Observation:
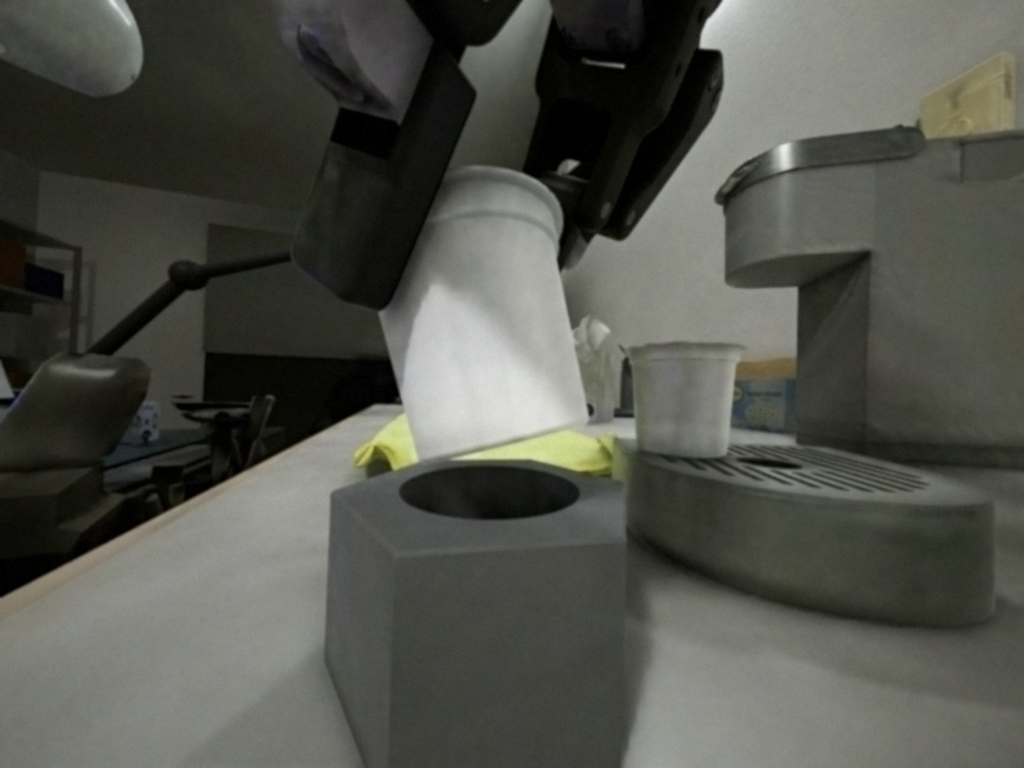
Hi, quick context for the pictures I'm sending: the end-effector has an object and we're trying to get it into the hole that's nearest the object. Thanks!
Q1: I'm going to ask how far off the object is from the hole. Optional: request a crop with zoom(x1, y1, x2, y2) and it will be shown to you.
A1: zoom(360, 60, 920, 620)
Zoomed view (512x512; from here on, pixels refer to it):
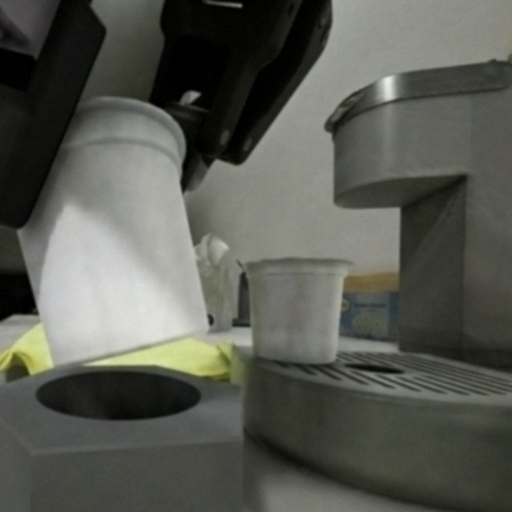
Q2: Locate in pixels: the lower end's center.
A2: [133, 350]
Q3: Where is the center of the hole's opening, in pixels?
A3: [119, 389]
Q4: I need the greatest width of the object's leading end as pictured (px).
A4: 162
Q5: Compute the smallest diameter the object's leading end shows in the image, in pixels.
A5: 4
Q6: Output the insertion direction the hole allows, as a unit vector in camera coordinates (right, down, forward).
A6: [-0.03, 1.00, -0.02]
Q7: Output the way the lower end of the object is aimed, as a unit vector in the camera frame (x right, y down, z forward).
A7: [0.24, 0.96, -0.15]
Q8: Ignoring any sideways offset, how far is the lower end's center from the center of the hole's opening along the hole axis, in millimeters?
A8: 10 mm
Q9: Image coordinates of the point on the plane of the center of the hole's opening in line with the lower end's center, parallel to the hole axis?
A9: [132, 395]
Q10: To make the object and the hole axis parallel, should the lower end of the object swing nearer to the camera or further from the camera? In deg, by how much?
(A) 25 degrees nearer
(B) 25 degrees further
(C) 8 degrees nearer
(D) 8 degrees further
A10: D
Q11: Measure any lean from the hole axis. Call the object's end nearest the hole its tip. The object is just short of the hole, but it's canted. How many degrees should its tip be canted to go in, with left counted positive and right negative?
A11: +15°
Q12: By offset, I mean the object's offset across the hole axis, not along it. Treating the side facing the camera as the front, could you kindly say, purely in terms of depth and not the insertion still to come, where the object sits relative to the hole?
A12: In front of it
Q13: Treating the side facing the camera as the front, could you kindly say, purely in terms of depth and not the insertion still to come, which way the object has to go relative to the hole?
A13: Toward the back
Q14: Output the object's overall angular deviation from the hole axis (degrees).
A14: 17
